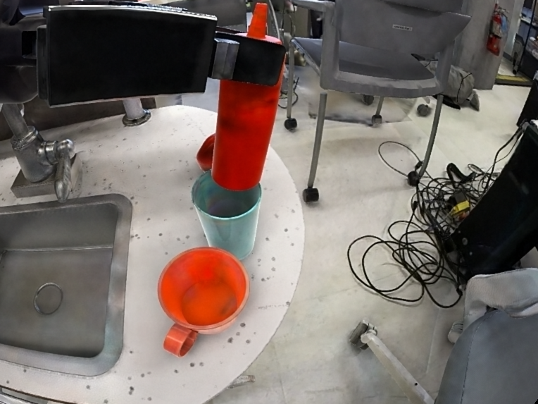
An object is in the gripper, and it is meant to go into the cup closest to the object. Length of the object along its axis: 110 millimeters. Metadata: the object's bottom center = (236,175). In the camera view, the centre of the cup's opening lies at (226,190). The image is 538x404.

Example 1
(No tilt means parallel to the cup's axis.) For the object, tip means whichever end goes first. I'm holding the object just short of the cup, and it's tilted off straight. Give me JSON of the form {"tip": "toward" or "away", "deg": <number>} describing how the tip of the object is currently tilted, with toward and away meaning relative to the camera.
{"tip": "toward", "deg": 5}
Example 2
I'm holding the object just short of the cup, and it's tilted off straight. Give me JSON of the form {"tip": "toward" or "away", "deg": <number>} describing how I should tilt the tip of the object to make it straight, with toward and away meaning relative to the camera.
{"tip": "away", "deg": 5}
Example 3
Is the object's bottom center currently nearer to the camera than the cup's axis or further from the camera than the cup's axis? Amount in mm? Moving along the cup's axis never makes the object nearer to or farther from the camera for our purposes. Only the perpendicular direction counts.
Further, 8.6 mm
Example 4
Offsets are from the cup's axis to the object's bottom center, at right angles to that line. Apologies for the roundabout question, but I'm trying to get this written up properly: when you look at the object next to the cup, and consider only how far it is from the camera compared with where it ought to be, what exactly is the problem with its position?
It's too far from the camera
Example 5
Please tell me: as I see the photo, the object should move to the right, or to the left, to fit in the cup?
To the left
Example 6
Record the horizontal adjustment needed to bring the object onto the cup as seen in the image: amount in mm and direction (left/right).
7.5 mm left
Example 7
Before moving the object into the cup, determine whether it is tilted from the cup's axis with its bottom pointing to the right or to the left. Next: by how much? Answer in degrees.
Left, 6 deg
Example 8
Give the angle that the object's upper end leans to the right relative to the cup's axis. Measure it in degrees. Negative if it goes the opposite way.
+6
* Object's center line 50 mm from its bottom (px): (241,107)
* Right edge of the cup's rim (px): (260,188)
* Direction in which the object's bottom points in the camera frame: [-0.01, 0.81, 0.59]
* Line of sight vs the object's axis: 52 deg
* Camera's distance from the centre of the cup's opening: 18.8 cm
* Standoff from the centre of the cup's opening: 5.6 mm
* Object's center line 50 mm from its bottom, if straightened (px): (232,111)
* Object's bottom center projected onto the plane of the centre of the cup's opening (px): (236,180)
